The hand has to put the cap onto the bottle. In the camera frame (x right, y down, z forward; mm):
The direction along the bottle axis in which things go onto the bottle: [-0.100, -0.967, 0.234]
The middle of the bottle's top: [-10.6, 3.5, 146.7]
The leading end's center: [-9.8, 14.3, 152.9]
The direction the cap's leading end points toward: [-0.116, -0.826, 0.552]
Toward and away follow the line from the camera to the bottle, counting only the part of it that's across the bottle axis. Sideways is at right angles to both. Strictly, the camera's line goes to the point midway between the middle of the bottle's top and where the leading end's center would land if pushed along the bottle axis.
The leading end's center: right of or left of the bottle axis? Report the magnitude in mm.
right, 0.3 mm
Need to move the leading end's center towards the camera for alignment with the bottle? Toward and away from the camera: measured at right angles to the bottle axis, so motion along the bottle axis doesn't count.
yes
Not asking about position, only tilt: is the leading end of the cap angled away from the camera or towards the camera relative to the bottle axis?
away
